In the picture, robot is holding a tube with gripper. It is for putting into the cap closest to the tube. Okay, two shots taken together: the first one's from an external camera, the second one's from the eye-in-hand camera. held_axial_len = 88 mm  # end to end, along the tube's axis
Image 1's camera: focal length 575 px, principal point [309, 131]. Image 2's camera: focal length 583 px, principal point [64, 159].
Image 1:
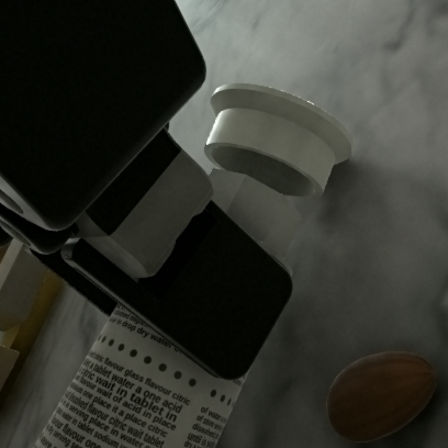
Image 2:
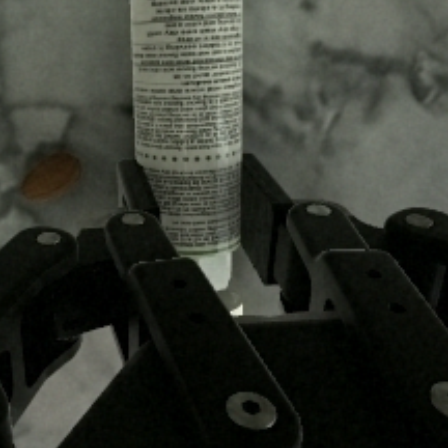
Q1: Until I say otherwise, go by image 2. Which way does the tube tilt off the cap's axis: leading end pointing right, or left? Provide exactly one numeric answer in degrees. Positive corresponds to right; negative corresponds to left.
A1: 0
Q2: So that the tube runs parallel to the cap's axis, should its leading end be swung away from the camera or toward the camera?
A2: toward
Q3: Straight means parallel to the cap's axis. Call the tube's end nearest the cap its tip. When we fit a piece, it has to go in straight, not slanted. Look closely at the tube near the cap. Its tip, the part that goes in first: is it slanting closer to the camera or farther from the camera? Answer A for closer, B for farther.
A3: B
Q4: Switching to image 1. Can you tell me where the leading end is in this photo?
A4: [253, 197]
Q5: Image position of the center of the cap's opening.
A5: [263, 172]
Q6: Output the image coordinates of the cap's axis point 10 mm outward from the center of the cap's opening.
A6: [246, 213]
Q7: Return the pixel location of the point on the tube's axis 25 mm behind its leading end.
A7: [198, 302]
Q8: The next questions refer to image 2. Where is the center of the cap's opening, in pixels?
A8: [191, 298]
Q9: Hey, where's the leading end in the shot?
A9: [190, 277]
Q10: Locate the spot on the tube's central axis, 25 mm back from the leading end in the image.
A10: [188, 195]
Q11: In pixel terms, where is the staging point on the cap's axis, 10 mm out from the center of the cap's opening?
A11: [191, 264]
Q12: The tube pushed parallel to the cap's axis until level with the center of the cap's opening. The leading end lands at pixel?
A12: [190, 298]
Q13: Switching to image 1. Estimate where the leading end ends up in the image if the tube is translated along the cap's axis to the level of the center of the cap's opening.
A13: [263, 172]
